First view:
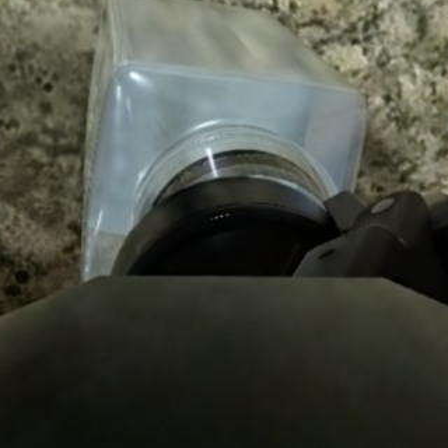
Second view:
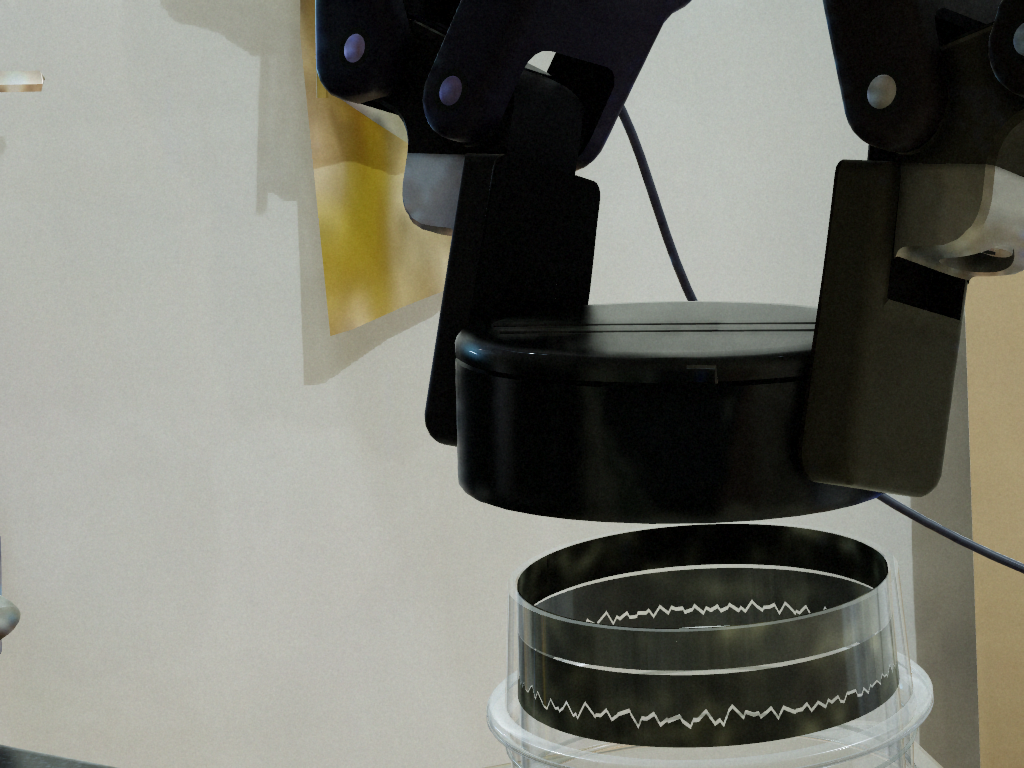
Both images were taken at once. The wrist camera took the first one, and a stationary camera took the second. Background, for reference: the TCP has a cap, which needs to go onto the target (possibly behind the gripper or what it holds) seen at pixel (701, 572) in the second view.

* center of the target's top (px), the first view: (249, 267)
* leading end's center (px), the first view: (233, 294)
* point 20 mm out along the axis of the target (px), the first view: (267, 315)
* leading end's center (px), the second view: (676, 480)
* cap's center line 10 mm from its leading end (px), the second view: (676, 401)
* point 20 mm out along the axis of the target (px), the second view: (693, 415)
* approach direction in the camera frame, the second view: [0.07, 0.98, 0.21]
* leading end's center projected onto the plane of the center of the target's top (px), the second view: (681, 563)
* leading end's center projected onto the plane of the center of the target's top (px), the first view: (225, 269)

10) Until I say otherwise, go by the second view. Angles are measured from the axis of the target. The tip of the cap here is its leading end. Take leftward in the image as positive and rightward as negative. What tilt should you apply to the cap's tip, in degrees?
-3°

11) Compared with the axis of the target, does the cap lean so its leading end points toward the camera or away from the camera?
toward

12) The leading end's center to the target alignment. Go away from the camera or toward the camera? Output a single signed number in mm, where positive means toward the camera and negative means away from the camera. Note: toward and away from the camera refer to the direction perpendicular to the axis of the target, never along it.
4.9

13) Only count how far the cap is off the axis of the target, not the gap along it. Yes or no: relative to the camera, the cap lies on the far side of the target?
Yes
